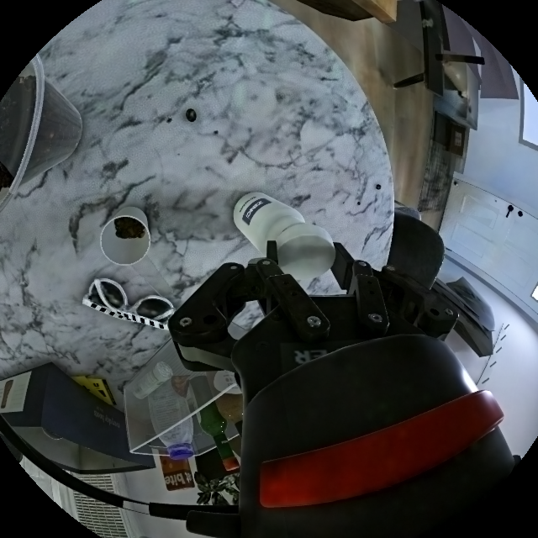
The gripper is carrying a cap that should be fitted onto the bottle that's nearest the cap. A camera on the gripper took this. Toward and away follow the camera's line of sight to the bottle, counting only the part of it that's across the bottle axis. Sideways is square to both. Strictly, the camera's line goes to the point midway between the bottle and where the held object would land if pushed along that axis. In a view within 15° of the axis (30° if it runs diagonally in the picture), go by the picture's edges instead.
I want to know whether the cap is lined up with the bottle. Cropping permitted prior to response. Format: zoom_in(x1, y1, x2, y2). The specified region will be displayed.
zoom_in(220, 180, 340, 300)
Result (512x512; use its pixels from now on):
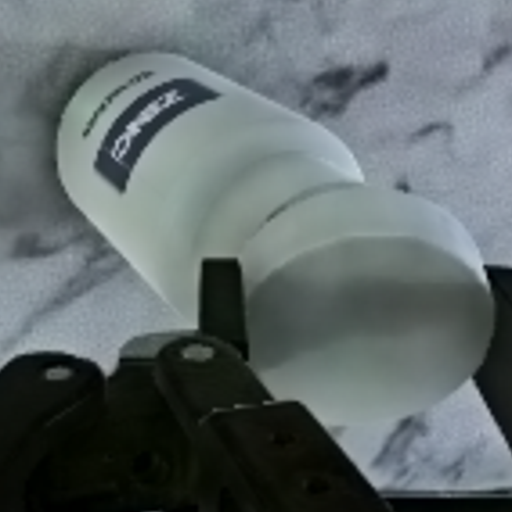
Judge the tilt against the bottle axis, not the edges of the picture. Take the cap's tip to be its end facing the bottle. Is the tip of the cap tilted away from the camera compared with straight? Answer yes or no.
yes
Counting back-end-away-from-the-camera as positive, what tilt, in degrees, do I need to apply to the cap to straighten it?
11 degrees
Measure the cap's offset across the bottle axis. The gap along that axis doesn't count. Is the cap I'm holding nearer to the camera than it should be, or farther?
It's nearer than it should be.
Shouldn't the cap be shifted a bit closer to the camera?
No
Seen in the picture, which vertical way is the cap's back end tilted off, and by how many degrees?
Down, 27°
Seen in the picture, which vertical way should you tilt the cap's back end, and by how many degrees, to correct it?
Up, 27°
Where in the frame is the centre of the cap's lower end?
(357, 290)
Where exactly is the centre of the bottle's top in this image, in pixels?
(323, 277)
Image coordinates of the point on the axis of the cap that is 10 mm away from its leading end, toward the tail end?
(364, 327)
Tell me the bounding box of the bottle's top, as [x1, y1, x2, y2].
[232, 181, 407, 365]
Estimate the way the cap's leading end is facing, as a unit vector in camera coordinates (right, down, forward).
[0.00, -0.72, 0.69]
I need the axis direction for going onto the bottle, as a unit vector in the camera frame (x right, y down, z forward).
[-0.44, -0.50, 0.75]
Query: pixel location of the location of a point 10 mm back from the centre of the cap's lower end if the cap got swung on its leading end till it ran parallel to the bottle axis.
(388, 314)
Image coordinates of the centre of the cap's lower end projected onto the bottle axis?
(362, 307)
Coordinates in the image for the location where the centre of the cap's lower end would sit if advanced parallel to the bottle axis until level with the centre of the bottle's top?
(318, 261)
